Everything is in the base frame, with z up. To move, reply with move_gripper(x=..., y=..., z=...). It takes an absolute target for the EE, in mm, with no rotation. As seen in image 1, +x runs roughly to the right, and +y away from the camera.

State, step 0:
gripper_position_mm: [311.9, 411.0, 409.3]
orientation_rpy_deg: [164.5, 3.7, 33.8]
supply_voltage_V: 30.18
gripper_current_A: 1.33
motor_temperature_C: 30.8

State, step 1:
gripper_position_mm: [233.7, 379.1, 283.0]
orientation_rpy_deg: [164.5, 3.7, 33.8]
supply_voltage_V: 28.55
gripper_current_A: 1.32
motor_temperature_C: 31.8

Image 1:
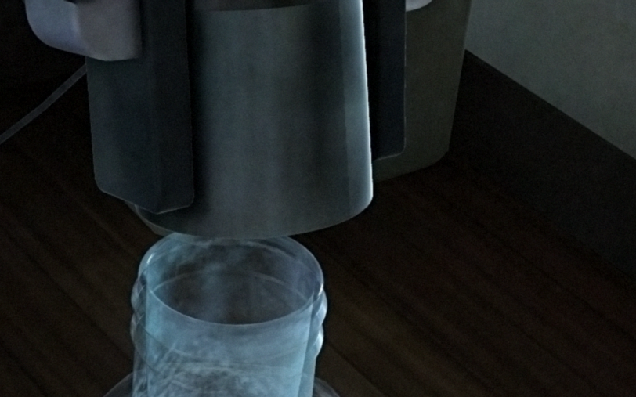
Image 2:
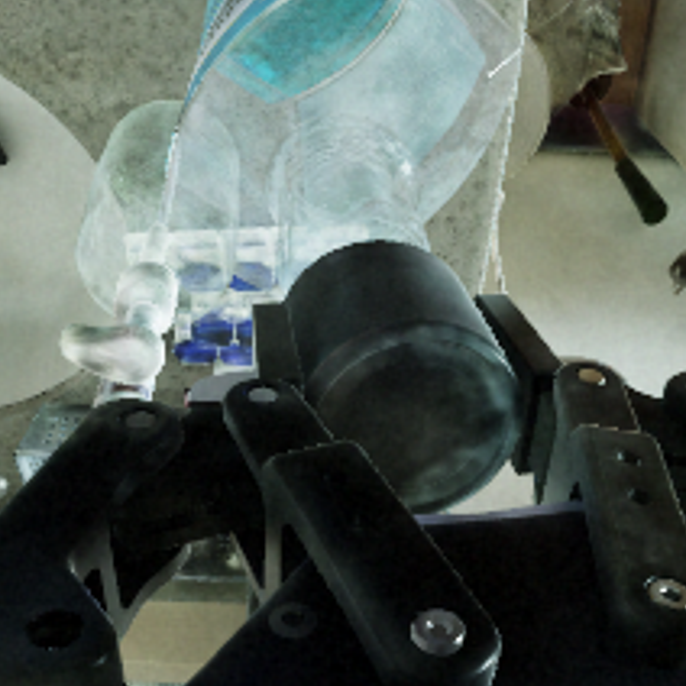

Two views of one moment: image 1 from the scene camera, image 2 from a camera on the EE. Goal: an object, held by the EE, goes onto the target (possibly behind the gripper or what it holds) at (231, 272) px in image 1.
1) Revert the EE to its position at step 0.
move_gripper(x=311.9, y=411.0, z=409.3)
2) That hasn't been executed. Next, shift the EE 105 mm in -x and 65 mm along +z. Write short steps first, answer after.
Now at [233.7, 379.1, 283.0]
Move by [-105.0, 0.0, 65.0]
x: 233.7 - 105.0 = 128.7
y: 379.1 + 0.0 = 379.1
z: 283.0 + 65.0 = 348.0
Final answer: move_gripper(x=128.7, y=379.1, z=348.0)
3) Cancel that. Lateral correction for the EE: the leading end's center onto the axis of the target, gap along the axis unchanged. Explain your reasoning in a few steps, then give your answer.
Now at [233.7, 379.1, 283.0]
Move by [-3.0, -0.7, 0.0]
x: 233.7 - 3.0 = 230.7
y: 379.1 - 0.7 = 378.4
z: 283.0 + 0.0 = 283.0
Final answer: move_gripper(x=230.7, y=378.4, z=283.0)
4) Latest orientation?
[164.5, 3.7, 33.8]
